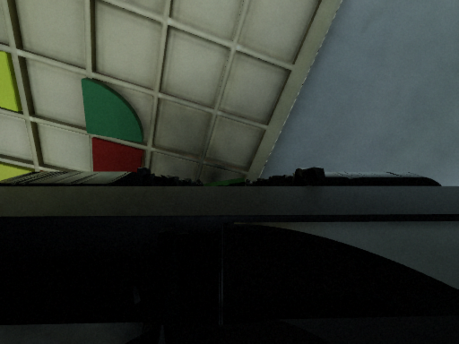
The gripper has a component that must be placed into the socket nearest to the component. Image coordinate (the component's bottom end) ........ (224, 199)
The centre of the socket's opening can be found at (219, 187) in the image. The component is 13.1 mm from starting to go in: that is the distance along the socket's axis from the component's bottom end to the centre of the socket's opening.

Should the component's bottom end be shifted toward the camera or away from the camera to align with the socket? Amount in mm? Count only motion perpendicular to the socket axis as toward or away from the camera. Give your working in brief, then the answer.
Leading end at (224, 199), socket at (219, 187)
Gap along the axis ≈ 13.1 mm
Pushed straight in, it lands at (224, 186)
Its miss has a component of 1.4 px toward the camera
Scale that way ≈ 1.3 px/mm
Offset = 1.4 / 1.3 = 1.1 mm
Final answer: Away, 1.1 mm
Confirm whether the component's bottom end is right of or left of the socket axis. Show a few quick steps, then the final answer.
Leading end at (224, 199), socket at (219, 187)
Gap along the axis ≈ 13.1 mm
Pushed straight in, it lands at (224, 186)
Its miss has a component of 5.7 px right
Scale that way ≈ 1.59 px/mm
Offset = 5.7 / 1.59 = 3.6 mm
Final answer: Right
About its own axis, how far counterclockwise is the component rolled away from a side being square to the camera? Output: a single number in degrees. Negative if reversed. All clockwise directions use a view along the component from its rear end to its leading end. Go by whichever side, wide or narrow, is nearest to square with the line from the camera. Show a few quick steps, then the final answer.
Across its leading end, its midline runs from (202, 202) to (247, 196)
Square to the camera, that would run from (202, 199) to (247, 199)
So it's rolled about 10° counterclockwise
Final answer: 10
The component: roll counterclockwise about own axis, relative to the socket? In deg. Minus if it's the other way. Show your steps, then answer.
Across its leading end, its midline runs from (202, 202) to (247, 196)
Matched to the socket, that would run from (202, 194) to (246, 204)
So it's rolled about 27° counterclockwise
Final answer: 27
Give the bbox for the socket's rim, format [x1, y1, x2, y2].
[192, 163, 247, 208]
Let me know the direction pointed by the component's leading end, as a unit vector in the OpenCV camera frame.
[-0.03, -0.50, 0.87]
